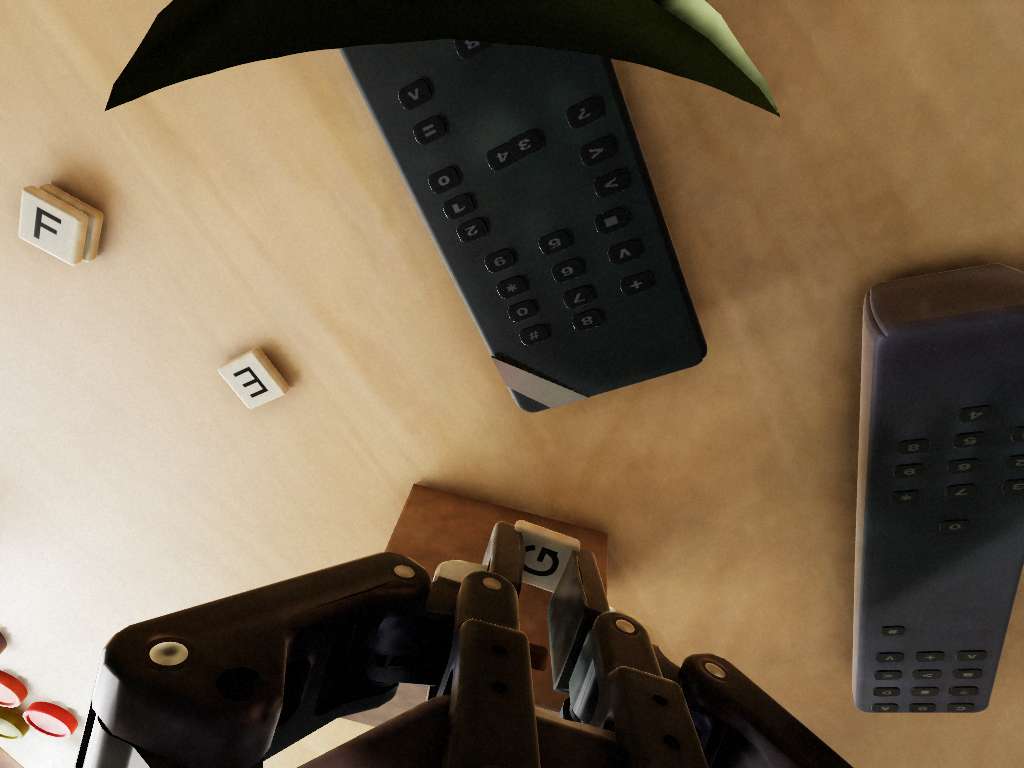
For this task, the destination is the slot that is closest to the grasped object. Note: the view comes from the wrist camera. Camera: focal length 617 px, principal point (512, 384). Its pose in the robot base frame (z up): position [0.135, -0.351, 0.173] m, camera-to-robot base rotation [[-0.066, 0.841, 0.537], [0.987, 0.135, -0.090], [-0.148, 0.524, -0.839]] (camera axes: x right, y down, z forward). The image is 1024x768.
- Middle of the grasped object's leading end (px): (528, 580)
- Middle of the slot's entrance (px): (511, 650)
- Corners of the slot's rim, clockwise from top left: (477, 629), (548, 648), (546, 672), (471, 652)
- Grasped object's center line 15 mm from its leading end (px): (544, 542)
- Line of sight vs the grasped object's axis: 46.7°
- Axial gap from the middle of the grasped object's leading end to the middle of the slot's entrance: 25.4 mm
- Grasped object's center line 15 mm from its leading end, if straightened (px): (539, 544)
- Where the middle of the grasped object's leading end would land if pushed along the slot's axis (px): (510, 632)
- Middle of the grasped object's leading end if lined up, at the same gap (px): (528, 597)
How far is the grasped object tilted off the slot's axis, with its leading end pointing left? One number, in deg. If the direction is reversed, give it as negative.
4.5
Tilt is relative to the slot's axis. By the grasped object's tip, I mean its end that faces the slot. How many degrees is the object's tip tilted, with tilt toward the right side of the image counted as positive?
-4.5°
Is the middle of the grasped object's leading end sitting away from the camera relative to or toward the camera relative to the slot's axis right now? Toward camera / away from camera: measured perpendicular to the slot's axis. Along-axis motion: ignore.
Away
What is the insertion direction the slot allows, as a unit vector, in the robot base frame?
[0.99, -0.13, 0.00]
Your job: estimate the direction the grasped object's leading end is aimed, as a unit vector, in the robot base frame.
[0.97, -0.22, 0.09]
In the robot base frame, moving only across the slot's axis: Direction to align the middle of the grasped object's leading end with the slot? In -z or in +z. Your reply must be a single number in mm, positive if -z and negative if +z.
-5.8
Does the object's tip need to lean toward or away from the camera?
It needs to lean away from the camera.
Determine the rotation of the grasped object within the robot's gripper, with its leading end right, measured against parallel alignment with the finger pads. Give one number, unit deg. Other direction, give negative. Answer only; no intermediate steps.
-0.1
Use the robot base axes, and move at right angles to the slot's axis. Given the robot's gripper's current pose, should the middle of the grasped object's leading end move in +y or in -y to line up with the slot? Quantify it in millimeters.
+y, 0.9 mm
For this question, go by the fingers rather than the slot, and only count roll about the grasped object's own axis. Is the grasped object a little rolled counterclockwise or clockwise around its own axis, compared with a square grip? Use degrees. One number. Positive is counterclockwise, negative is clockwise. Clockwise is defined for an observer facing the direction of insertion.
-2.1
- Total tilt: 7.6°
